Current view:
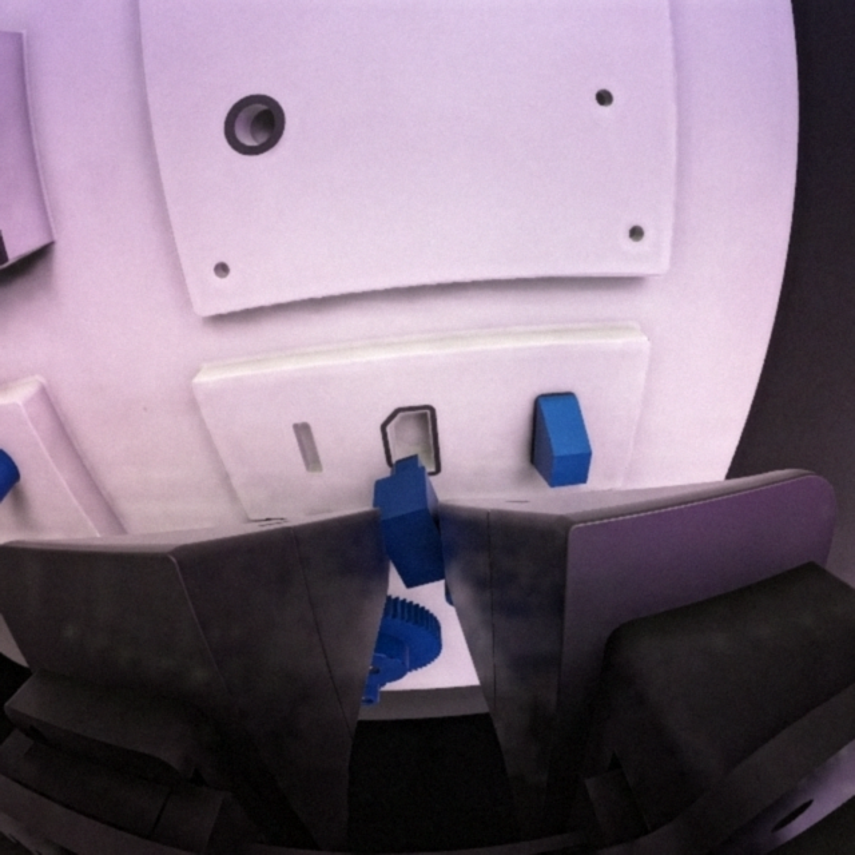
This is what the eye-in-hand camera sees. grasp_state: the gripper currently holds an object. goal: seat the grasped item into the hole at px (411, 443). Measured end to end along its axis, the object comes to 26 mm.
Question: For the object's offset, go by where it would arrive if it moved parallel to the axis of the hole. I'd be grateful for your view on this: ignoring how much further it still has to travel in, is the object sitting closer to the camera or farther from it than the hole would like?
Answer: farther

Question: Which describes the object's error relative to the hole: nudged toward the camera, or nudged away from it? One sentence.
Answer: It's nudged away from the camera.

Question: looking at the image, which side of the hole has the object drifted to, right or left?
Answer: right

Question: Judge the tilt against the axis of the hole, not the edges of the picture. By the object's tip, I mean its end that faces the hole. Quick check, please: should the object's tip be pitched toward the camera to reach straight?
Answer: Yes

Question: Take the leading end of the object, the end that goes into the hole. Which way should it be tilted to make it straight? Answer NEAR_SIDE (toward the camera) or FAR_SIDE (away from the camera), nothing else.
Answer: NEAR_SIDE
